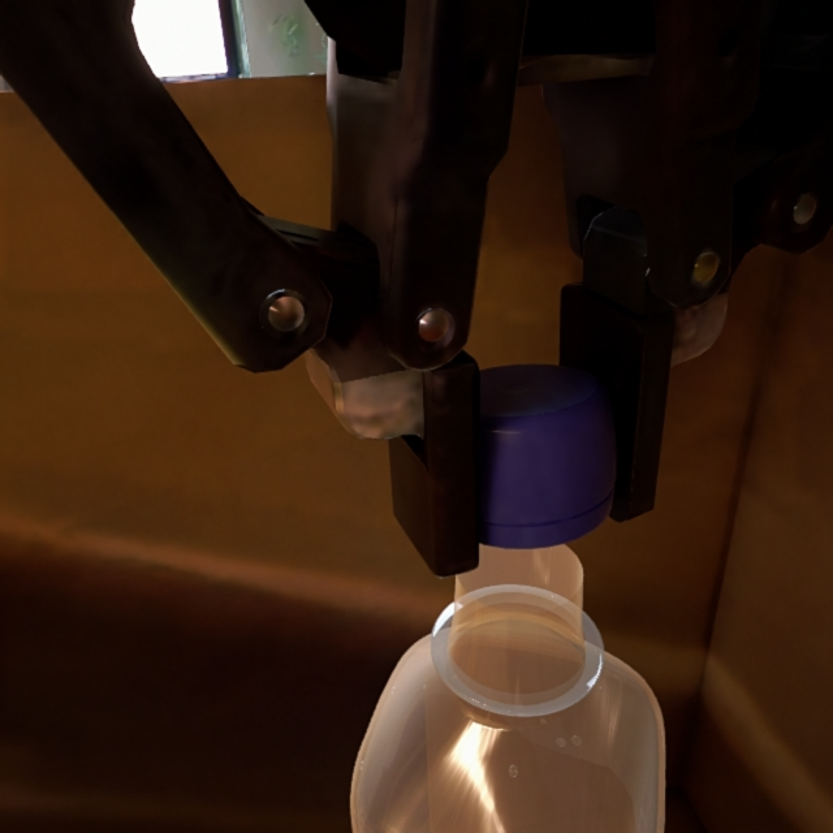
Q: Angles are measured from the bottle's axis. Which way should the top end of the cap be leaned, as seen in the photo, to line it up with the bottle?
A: Right
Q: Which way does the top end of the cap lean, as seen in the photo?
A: Left
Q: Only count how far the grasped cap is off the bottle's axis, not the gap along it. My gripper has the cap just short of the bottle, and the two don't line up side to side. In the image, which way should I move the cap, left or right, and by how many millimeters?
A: Left, 1 mm
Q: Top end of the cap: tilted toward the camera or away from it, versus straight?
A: Away
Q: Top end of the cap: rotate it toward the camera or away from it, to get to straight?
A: Toward
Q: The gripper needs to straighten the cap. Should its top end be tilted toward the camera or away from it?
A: toward
